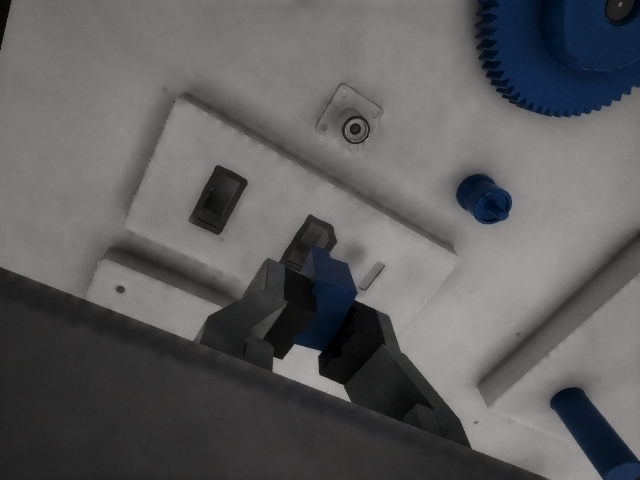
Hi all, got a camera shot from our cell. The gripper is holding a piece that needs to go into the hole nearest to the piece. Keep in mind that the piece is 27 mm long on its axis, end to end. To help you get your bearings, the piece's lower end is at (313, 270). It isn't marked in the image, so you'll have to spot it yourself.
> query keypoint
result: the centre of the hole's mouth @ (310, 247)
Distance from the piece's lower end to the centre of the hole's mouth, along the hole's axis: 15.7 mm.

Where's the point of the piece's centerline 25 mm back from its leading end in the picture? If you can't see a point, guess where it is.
(321, 313)

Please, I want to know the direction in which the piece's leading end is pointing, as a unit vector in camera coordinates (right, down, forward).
[-0.10, -0.41, 0.91]

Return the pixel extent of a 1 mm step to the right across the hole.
2.7

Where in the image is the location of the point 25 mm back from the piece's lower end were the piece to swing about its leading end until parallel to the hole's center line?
(318, 318)

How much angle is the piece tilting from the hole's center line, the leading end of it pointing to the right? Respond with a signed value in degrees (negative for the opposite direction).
-2.2

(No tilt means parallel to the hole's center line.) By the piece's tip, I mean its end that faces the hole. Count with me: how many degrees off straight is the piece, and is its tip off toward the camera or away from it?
3.4 degrees, away from the camera.

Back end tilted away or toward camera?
toward

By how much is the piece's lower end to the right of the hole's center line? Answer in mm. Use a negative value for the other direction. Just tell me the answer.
0.5
